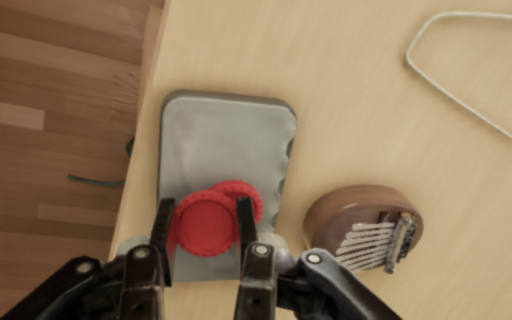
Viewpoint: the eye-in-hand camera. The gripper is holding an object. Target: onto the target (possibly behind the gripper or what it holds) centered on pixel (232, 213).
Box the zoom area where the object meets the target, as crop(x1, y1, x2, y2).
crop(100, 140, 280, 320)
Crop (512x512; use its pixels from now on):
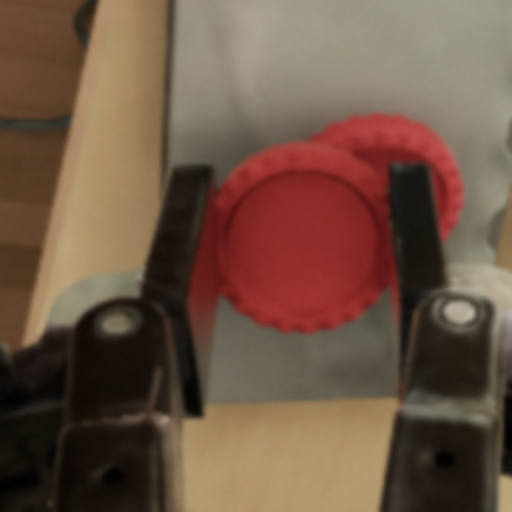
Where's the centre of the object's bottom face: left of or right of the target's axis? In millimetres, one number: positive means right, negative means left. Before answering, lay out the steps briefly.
Leading end at (304, 230), target at (375, 209)
Gap along the axis ≈ 5.3 mm
Pushed straight on, it lands at (300, 211)
Its miss has a component of 73.5 px left
Scale that way ≈ 5.79 px/mm
Offset = 73.5 / 5.79 = 12.7 mm
Answer: -12.7
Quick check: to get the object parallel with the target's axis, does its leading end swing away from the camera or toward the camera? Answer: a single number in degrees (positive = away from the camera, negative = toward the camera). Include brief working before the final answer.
If it were straight, the object would be seen about 39° from end-on
It's seen about 22° from end-on
Its rear end leans 39 - 22 = 17° toward the camera, so its leading end points away from the camera
Answer: -17
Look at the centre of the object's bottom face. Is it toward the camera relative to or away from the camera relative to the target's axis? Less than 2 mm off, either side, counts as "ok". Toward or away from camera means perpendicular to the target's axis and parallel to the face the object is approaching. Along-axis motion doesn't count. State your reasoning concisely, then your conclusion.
Leading end at (304, 230), target at (375, 209)
Gap along the axis ≈ 5.3 mm
Pushed straight on, it lands at (300, 211)
Its miss has a component of 14.6 px toward the camera
Scale that way ≈ 4.56 px/mm
Offset = 14.6 / 4.56 = 3.2 mm
Answer: Toward
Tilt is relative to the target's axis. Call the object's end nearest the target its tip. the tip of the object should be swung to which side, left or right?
left
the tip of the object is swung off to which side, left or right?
right
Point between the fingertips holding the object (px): (303, 206)
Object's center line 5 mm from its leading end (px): (303, 242)
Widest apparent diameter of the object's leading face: 191 px
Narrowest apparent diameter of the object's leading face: 177 px
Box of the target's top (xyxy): [283, 132, 463, 280]
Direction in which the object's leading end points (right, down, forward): [-0.08, -0.23, 0.97]
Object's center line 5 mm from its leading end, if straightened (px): (307, 249)
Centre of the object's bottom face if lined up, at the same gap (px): (380, 227)
